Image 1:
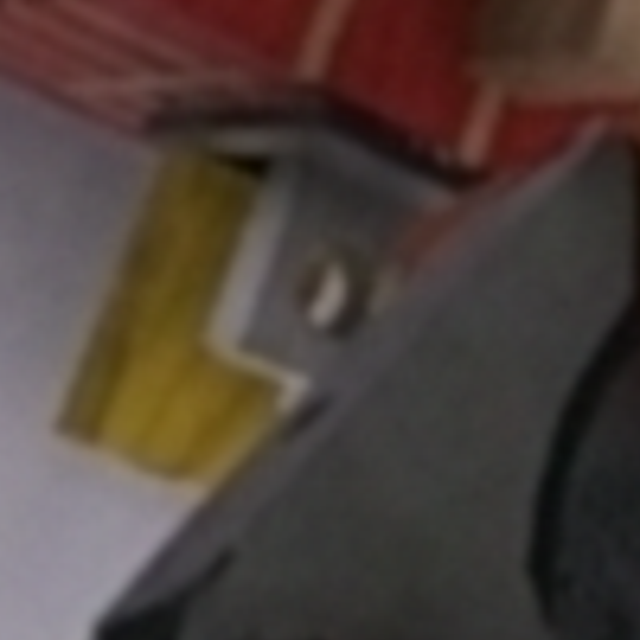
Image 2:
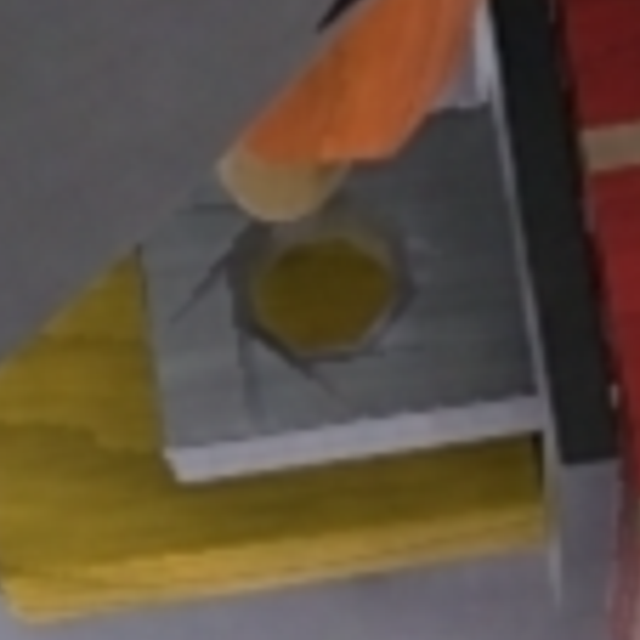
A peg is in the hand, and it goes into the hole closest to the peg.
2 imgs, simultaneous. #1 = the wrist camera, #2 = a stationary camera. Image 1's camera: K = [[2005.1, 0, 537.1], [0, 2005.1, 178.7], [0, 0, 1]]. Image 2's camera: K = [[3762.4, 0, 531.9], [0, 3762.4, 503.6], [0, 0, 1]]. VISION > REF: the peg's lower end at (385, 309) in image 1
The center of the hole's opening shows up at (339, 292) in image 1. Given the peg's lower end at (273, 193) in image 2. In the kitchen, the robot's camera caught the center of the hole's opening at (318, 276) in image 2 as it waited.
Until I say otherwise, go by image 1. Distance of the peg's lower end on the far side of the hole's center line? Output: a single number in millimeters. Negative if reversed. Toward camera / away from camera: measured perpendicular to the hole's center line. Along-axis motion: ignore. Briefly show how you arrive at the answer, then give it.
Image 1: leading end at (385, 309), hole at (339, 292)
Image 2: leading end at (273, 193), hole at (318, 276)
Let g be the gap along the axis, d the offset away from image 1's camera, and s the offset downward in image 1
s ≈ 1.0 mm
In image 1 it looks 4.3 mm out along the axis: 0.5 g + 0.87 d = 4.3
In image 2 it looks 4.3 mm out along the axis: 0.28 g - 0.94 d - 0.19 s = 4.3
Solving: g = 11.1 mm, d = -1.5 mm
Answer: -1.5

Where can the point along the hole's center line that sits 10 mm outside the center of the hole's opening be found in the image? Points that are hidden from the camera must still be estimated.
(394, 298)

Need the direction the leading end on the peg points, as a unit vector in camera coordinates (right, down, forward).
[-0.52, 0.22, 0.83]

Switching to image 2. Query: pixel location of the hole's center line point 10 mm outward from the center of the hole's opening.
(305, 218)

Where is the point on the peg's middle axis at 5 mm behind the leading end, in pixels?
(283, 145)

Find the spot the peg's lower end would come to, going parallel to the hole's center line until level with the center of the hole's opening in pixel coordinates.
(289, 258)

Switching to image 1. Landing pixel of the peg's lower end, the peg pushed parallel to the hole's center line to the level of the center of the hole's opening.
(324, 301)

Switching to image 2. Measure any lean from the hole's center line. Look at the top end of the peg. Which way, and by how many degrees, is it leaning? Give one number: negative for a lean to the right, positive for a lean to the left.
-11°
